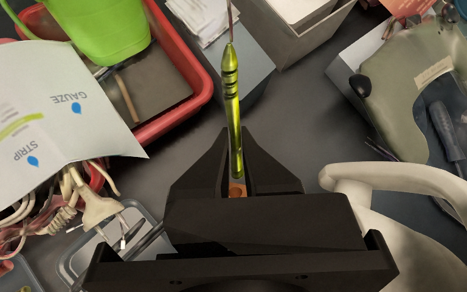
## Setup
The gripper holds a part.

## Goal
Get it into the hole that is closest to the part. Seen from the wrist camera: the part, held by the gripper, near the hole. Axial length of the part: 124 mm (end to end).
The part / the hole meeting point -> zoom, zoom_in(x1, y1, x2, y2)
zoom_in(180, 110, 280, 210)
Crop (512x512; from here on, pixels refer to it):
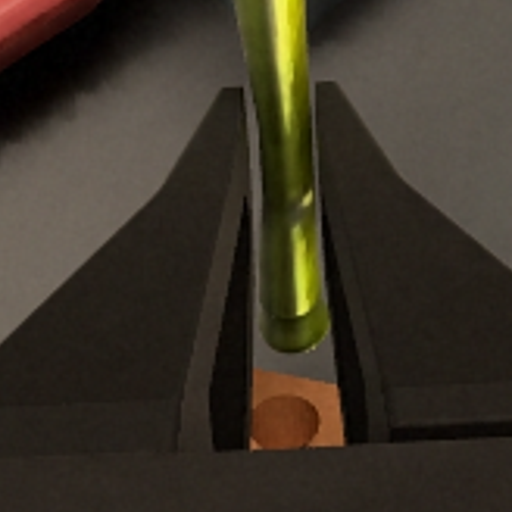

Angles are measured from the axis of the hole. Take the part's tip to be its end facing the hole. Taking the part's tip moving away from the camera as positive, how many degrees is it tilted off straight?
5.7°

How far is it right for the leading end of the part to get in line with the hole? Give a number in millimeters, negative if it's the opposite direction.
-3

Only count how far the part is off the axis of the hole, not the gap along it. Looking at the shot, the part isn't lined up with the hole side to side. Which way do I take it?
Left

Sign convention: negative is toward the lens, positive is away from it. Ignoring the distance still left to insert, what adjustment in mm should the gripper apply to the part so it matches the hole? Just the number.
2

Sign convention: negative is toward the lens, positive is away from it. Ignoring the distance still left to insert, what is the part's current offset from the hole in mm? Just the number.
-2
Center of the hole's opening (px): (283, 422)
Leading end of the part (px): (293, 330)
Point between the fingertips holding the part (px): (281, 118)
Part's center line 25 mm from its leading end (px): (283, 210)
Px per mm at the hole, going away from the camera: 4.7
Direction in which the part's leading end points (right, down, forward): [0.06, 0.73, 0.68]
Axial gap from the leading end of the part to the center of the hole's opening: 22 mm
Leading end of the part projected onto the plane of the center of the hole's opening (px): (301, 428)
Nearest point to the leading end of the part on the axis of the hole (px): (274, 323)
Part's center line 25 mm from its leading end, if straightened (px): (283, 198)
